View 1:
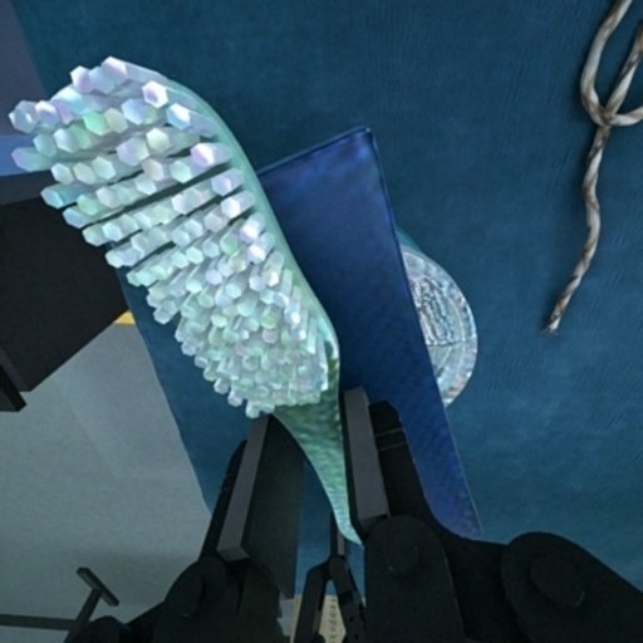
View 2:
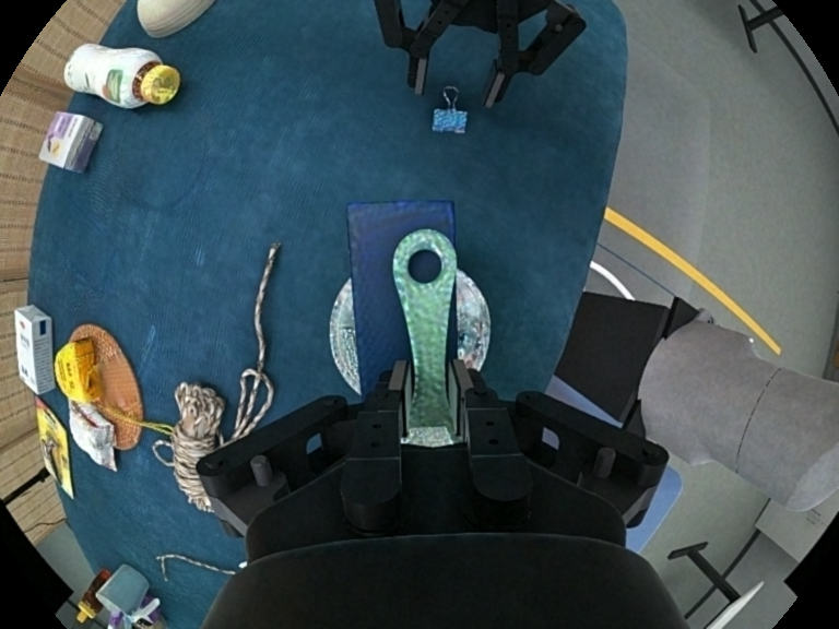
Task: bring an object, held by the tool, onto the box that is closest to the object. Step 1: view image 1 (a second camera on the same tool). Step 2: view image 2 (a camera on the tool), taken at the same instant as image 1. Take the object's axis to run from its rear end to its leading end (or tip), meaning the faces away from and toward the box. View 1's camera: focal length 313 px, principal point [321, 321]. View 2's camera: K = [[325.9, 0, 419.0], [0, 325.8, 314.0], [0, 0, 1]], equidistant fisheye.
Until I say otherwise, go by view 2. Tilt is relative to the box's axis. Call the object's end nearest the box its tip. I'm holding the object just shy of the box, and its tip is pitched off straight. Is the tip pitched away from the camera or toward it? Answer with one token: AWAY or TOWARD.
AWAY
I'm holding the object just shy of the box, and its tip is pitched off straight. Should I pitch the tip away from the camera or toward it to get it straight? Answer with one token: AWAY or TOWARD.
TOWARD
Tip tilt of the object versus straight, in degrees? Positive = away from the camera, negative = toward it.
+2°
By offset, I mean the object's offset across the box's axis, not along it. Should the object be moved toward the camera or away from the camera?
toward the camera
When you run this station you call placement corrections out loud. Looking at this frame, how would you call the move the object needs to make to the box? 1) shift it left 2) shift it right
1
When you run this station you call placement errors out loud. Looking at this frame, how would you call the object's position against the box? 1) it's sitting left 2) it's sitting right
2
